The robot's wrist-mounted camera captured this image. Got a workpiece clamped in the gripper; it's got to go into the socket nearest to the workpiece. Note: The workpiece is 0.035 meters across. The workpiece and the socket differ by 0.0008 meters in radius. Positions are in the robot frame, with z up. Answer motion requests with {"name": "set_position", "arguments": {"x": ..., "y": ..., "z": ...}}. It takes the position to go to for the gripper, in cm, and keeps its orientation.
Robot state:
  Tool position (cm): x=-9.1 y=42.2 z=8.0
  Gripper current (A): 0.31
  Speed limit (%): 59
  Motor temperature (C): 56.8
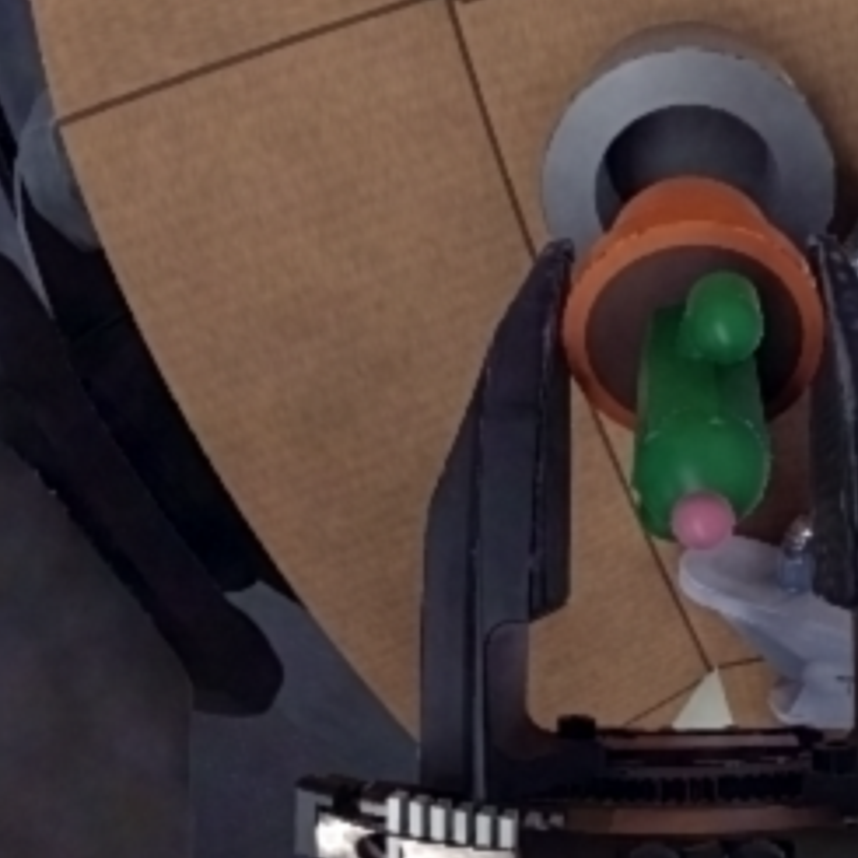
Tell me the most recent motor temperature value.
56.8 C
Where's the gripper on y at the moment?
42.2 cm
